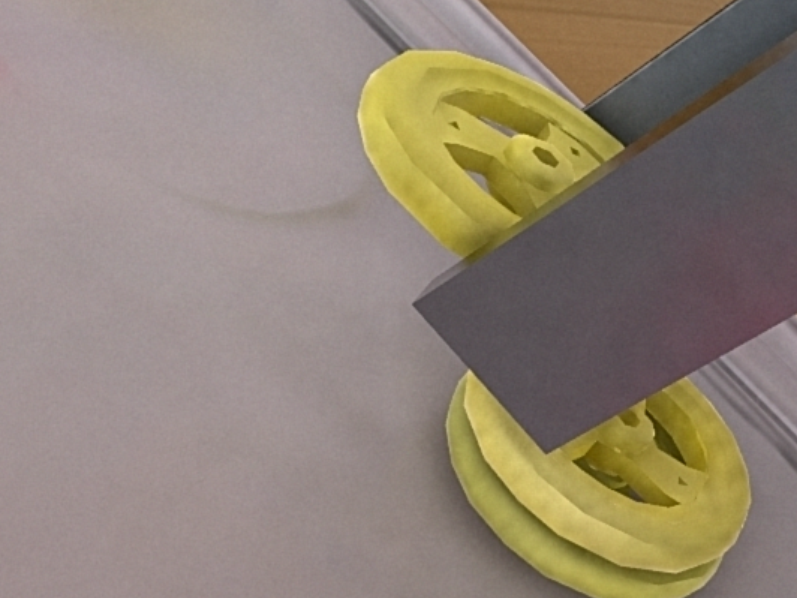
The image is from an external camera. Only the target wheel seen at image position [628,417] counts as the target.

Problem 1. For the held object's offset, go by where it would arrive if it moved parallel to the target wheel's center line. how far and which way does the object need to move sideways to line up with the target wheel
20.0 mm right
